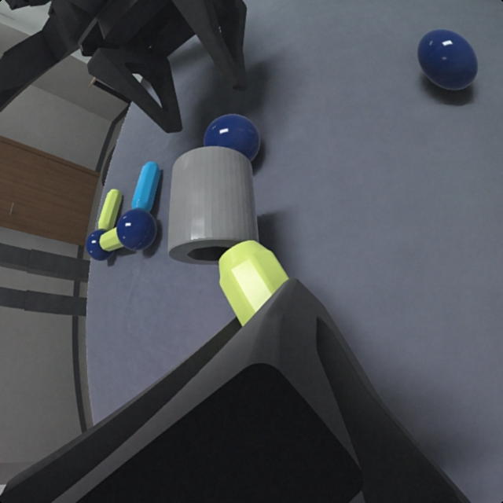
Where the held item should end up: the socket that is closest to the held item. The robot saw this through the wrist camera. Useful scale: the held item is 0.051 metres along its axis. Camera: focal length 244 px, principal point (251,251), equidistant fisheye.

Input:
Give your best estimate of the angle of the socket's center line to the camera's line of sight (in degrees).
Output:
74.2°

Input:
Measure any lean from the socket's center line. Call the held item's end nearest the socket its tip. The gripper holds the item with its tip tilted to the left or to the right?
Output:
The tip is tilted to the left.

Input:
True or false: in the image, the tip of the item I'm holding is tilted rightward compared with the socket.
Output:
False

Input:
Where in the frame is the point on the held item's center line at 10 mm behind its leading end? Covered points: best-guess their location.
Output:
(253,279)

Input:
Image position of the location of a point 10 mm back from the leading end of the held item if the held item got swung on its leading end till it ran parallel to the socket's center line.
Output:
(240,284)

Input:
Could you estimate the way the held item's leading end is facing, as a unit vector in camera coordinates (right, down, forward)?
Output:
[-0.48, -0.80, 0.36]

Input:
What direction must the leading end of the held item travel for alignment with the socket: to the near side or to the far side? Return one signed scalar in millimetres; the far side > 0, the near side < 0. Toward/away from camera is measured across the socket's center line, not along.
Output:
13.7

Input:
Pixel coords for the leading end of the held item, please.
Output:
(238,253)

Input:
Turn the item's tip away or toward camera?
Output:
toward

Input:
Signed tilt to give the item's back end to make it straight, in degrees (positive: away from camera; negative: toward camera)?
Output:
+10.1°

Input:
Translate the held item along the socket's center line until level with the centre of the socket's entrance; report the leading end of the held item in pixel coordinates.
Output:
(237,241)

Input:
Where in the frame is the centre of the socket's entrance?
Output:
(213,254)

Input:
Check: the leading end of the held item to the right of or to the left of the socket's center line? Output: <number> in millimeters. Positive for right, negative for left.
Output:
8.3

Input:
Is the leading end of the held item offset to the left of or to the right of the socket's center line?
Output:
Right

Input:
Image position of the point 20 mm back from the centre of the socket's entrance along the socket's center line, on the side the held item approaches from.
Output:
(216,308)

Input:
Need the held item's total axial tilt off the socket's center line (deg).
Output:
25.8°
